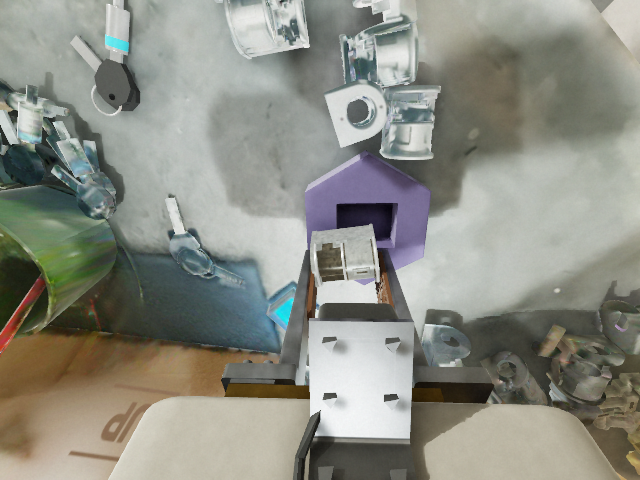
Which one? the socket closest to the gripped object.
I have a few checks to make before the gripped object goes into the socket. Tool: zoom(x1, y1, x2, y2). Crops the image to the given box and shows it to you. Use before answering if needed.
zoom(250, 150, 430, 330)
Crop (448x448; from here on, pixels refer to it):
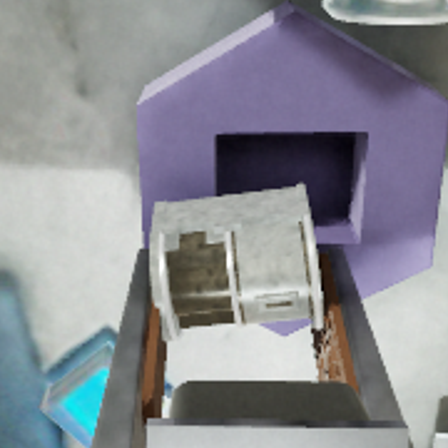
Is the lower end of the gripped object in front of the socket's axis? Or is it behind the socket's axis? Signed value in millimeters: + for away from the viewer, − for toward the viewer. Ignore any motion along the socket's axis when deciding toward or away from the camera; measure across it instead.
+9.8
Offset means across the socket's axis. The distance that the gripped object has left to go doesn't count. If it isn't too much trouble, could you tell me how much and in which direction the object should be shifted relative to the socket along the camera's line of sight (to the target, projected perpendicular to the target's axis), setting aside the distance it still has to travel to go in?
9.8 mm toward the camera
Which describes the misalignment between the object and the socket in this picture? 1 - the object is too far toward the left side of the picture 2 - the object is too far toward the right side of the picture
1
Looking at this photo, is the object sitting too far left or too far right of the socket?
It's sitting too far left.
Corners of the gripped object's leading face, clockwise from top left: [154, 201], [303, 183], [312, 277], [173, 292]
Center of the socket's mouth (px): [288, 189]
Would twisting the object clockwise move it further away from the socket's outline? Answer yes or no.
No
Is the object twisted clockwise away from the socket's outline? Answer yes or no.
No
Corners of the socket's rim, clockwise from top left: [214, 132], [368, 131], [359, 243], [214, 243]
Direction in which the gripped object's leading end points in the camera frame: [0.05, -0.53, 0.85]
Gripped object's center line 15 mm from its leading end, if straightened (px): [236, 266]
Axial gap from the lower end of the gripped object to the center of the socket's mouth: 5.9 mm
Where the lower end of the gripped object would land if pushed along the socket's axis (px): [235, 231]
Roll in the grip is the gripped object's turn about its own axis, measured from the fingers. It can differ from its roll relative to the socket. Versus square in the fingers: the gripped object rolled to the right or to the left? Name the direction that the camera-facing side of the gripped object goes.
Left
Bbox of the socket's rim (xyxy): [214, 131, 368, 243]
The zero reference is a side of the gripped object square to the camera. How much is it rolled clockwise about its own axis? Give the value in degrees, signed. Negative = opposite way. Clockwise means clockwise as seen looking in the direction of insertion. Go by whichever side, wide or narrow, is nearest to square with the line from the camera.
-5
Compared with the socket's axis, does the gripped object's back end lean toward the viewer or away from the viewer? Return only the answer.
Away
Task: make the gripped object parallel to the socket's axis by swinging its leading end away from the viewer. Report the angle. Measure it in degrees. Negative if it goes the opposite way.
+9
